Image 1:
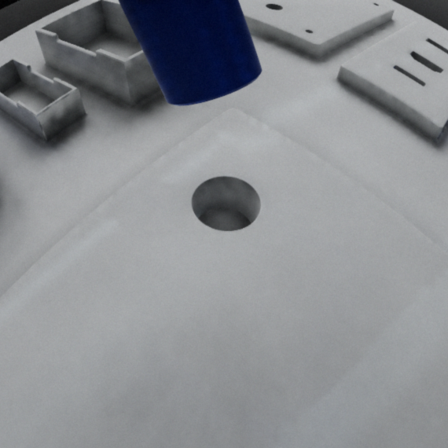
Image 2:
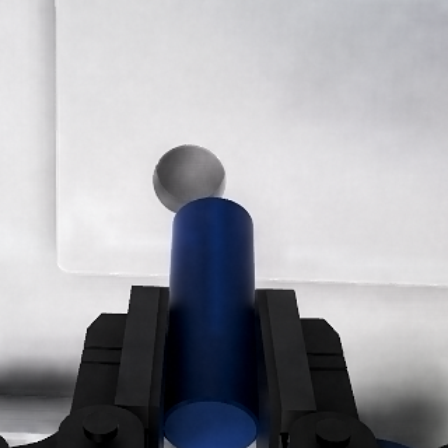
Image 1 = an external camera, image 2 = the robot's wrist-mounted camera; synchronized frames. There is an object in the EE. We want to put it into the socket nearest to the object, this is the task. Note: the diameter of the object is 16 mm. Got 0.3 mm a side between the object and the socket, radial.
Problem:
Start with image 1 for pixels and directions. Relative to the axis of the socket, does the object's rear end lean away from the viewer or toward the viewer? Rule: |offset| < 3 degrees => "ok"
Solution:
Away
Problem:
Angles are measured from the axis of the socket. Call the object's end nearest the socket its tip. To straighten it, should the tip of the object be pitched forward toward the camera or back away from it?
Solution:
The tip should be pitched back away from the camera.
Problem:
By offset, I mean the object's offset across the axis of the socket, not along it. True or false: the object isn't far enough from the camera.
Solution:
True
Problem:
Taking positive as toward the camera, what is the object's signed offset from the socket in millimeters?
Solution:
+4 mm
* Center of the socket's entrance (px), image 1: x=226, y=201
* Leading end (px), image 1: x=214, y=85
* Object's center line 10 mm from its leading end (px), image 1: x=191, y=29
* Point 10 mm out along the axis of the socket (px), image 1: x=228, y=175
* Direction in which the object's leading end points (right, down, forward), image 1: [0.34, 0.61, 0.72]
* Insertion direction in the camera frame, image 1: [-0.01, 0.37, 0.93]
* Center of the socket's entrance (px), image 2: x=189, y=180
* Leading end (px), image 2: x=212, y=225
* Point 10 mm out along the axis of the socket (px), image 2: x=188, y=190
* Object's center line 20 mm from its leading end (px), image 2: x=211, y=299
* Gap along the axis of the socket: 37 mm
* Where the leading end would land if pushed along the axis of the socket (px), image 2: x=213, y=182
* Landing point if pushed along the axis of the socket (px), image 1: x=210, y=214
